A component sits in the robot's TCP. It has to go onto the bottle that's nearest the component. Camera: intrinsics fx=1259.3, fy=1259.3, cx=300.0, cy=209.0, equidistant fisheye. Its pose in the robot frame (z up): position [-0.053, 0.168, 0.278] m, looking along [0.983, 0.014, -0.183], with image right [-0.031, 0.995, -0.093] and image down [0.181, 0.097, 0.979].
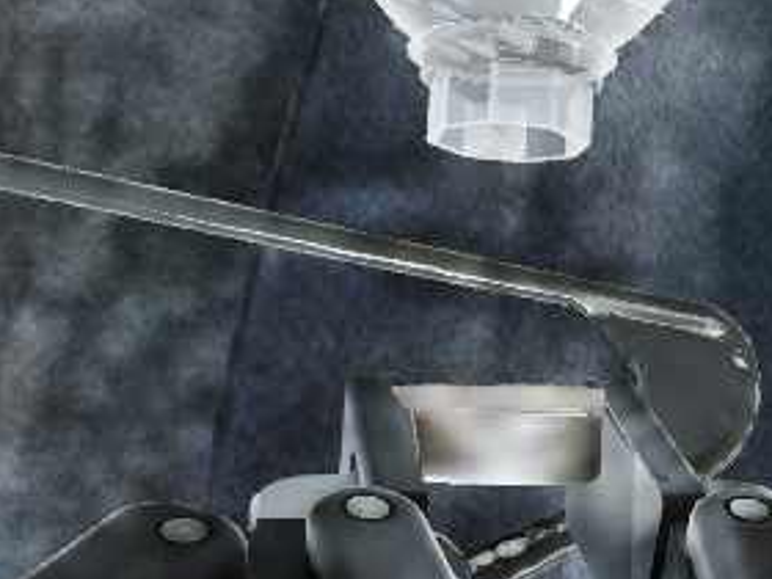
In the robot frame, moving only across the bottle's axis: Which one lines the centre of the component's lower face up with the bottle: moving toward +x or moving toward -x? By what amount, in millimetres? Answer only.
+x, 4 mm
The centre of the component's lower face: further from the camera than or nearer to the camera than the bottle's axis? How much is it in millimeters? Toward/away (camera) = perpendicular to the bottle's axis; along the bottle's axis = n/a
nearer, 4 mm
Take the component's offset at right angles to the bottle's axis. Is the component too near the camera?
Yes
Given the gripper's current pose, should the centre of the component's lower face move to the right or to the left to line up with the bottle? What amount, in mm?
left, 1 mm
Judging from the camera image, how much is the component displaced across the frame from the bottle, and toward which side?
1 mm toward the right
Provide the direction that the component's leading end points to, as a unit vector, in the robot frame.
[0.01, -0.06, -1.00]
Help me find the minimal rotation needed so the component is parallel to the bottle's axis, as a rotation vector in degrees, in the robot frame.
[4, 0, 0]
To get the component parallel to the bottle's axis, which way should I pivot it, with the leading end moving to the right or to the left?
right
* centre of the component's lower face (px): [496, 389]
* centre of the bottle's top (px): [507, 142]
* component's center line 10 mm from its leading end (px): [494, 466]
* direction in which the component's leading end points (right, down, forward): [0.03, -0.98, 0.19]
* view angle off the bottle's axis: 76°
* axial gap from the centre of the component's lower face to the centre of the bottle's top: 34 mm
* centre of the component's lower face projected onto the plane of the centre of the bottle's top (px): [513, 134]
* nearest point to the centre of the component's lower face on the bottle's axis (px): [490, 391]
